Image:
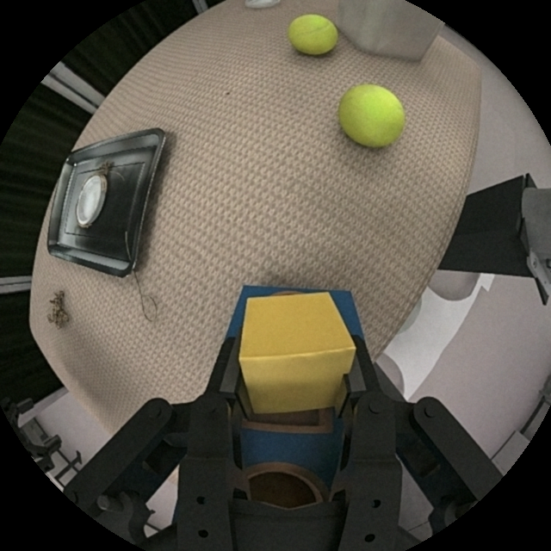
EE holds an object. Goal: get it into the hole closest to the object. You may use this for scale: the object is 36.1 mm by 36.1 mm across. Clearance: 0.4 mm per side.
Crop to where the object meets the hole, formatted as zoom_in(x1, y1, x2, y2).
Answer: zoom_in(180, 310, 350, 480)
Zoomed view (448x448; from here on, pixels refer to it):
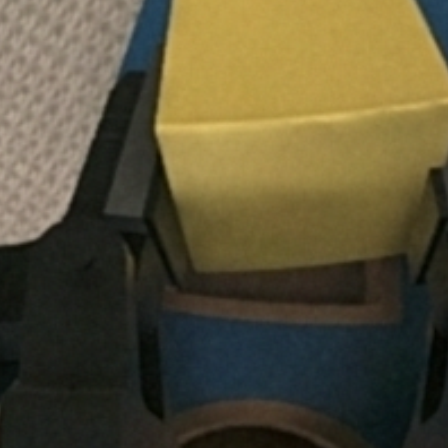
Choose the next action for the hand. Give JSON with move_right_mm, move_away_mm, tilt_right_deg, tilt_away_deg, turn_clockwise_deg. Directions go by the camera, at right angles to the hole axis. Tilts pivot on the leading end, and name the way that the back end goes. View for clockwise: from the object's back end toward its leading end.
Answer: {"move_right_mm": -2.7, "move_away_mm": -3.1, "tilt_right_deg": 5, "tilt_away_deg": -7, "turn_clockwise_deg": 8}
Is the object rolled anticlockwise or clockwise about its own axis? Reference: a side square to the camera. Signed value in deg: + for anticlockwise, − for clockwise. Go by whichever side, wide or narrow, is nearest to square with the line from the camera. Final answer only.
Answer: +6
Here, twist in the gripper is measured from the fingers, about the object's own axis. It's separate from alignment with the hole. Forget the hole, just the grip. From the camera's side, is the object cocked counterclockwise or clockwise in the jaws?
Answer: counterclockwise
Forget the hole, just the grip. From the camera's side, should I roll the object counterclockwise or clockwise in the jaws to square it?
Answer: clockwise
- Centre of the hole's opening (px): (279, 210)
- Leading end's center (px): (298, 181)
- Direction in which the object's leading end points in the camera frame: [0.06, 0.90, 0.43]
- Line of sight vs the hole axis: 26°
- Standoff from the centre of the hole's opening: 6.8 mm
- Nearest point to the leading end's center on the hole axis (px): (281, 194)
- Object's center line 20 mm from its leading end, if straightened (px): (307, 119)
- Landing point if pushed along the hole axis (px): (295, 198)
